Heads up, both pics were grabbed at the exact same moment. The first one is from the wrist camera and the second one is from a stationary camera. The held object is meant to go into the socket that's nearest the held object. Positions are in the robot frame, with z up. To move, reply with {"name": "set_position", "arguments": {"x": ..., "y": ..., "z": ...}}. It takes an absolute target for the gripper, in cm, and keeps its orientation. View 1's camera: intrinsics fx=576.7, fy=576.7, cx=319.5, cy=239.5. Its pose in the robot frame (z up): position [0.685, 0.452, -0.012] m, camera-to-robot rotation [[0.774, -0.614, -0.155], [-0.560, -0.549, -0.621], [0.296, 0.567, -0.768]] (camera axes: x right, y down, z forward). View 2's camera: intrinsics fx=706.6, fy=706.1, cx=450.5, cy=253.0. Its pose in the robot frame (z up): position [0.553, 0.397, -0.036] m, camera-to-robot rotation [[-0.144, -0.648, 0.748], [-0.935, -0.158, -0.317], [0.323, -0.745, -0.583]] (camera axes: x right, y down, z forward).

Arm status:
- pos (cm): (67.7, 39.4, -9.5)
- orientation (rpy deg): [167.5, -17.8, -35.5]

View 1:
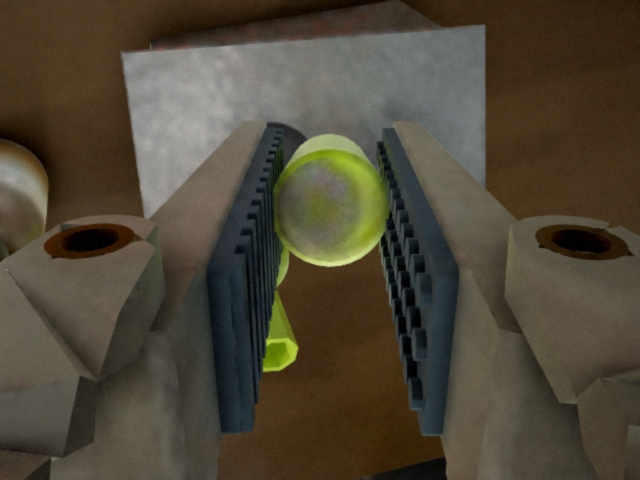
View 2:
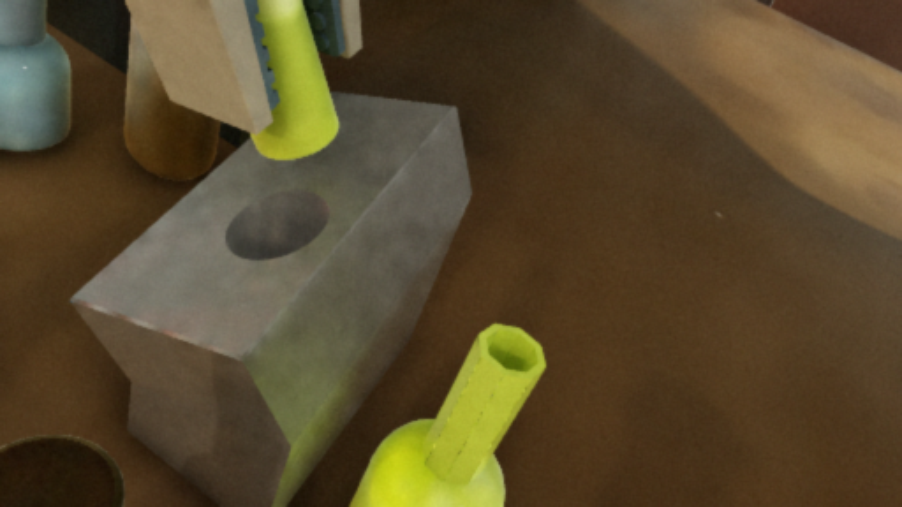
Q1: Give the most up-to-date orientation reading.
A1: [167.5, -17.8, -35.5]
